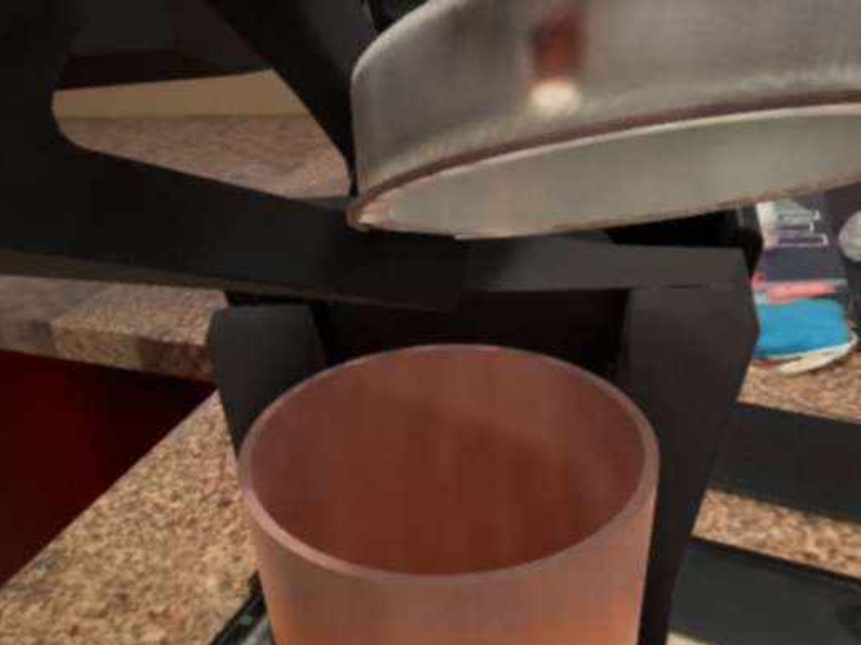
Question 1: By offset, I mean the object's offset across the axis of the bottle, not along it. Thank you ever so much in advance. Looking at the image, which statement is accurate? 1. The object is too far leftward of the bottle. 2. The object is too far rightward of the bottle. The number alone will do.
2
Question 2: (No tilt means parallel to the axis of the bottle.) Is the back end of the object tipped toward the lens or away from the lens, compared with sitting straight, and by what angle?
Away from the lens, 27°
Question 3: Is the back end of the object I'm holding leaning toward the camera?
No.
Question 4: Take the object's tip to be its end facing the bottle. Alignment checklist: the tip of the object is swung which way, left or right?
right
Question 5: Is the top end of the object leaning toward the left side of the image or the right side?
Left side
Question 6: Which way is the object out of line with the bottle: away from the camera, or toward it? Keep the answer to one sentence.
It is out of line away from the camera.
